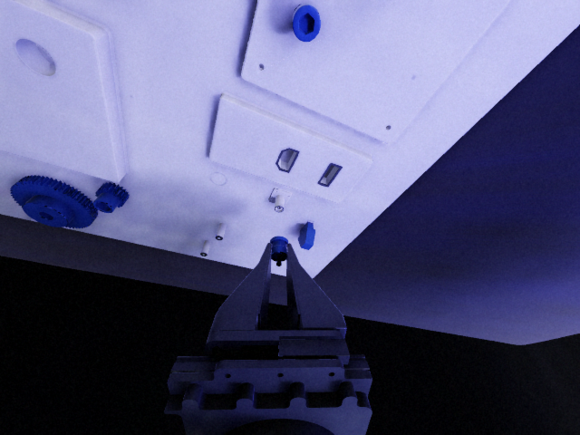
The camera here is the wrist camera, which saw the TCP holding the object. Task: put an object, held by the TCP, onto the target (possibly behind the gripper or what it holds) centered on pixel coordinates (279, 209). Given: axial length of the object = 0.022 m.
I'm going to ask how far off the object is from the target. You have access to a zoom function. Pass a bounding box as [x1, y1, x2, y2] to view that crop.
[230, 190, 340, 300]
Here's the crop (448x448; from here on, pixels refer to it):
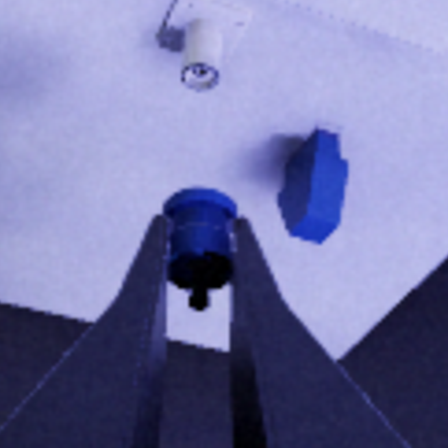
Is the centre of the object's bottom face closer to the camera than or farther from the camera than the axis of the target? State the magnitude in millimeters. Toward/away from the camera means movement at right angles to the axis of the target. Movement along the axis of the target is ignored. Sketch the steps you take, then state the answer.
Leading end at (200, 209), target at (200, 78)
Gap along the axis ≈ 33.9 mm
Pushed straight on, it lands at (207, 83)
Its miss has a component of 4.8 px farther from the camera
Scale that way ≈ 3.19 px/mm
Offset = 4.8 / 3.19 = 1.5 mm
Final answer: 1.5 mm farther
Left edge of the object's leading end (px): (162, 207)
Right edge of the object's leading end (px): (237, 210)
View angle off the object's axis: 52 degrees
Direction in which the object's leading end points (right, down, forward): [-0.01, -0.72, 0.70]
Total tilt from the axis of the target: 2 degrees
